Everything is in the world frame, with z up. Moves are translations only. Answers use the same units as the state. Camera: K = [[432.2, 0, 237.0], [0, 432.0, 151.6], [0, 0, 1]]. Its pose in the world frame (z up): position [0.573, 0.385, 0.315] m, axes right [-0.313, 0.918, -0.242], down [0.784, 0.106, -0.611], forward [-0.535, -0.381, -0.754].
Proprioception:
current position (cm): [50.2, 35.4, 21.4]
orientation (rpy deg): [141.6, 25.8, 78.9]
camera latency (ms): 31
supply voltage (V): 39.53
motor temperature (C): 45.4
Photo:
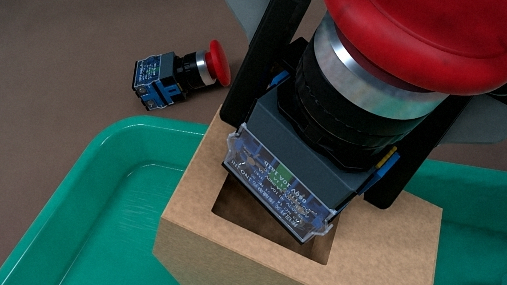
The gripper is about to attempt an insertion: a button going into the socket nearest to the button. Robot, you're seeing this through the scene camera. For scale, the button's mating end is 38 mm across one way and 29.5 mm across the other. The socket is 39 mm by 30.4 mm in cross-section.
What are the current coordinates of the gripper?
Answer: [50.2, 35.4, 21.4]
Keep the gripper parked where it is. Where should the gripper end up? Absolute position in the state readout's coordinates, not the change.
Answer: [50.2, 35.4, 21.4]
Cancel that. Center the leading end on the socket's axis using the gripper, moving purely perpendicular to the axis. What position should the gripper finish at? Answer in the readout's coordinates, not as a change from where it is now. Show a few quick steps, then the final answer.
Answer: Now at [50.2, 35.4, 21.4]
Move by [0.5, 0.1, 0.0]
x: 50.2 + 0.5 = 50.7
y: 35.4 + 0.1 = 35.5
z: 21.4 + 0.0 = 21.4
=> [50.7, 35.5, 21.4]
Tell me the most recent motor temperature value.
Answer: 45.4 C
